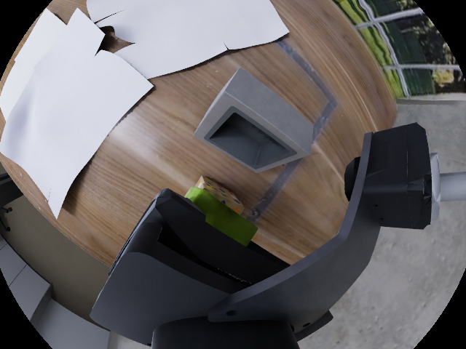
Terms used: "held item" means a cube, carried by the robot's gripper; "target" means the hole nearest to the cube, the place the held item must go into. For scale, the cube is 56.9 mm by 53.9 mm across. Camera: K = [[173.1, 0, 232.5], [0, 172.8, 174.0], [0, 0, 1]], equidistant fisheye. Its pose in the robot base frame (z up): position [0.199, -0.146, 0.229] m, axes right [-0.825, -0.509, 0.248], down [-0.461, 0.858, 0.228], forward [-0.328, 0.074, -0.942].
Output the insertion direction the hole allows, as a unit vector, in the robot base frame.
[0.00, -0.89, -0.46]

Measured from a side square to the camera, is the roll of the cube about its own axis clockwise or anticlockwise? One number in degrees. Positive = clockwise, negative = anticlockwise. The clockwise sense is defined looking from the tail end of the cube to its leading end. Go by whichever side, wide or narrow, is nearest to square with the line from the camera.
20

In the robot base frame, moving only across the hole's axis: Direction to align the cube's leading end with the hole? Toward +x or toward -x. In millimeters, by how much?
+x, 4.7 mm

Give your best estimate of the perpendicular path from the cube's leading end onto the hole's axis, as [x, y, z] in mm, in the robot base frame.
[4.7, -6.5, 12.5]

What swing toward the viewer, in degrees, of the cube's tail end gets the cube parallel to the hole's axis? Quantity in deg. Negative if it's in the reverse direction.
7

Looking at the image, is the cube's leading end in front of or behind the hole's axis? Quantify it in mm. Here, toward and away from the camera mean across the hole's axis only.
Behind, 14.8 mm

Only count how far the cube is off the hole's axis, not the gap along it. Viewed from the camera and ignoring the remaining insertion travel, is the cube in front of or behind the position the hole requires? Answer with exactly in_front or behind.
behind

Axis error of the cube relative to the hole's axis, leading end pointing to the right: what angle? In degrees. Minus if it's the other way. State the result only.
13

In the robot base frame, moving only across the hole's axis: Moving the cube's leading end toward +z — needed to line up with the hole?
Yes
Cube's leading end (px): (222, 205)
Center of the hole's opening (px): (246, 144)
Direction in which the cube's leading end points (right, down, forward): [0.55, -0.80, 0.24]
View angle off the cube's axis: 86°
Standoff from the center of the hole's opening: 58.2 mm
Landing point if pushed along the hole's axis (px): (243, 151)
